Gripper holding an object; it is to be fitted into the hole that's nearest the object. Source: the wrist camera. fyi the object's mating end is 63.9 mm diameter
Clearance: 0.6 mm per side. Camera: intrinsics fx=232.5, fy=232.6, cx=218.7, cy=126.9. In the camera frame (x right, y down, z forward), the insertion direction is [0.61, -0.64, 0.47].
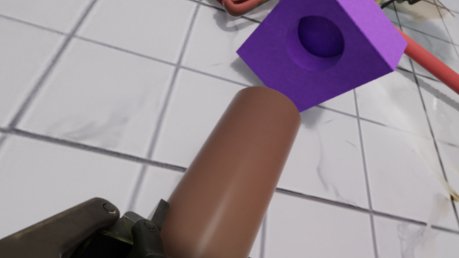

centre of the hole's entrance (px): [312, 45]
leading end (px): [266, 111]
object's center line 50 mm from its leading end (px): [243, 156]
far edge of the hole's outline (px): [296, 64]
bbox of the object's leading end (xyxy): [235, 85, 300, 134]
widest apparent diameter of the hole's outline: 59 px
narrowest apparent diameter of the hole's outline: 55 px
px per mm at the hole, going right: 0.9
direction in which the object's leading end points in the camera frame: [0.46, -0.74, 0.49]
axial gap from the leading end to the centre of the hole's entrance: 109.9 mm
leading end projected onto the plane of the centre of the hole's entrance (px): [316, 52]
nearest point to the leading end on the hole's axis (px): [261, 104]
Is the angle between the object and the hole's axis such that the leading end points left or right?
left
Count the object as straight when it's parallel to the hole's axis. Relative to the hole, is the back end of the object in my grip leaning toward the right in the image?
Yes
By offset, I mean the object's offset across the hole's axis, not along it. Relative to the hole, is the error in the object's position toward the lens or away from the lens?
Away from the lens
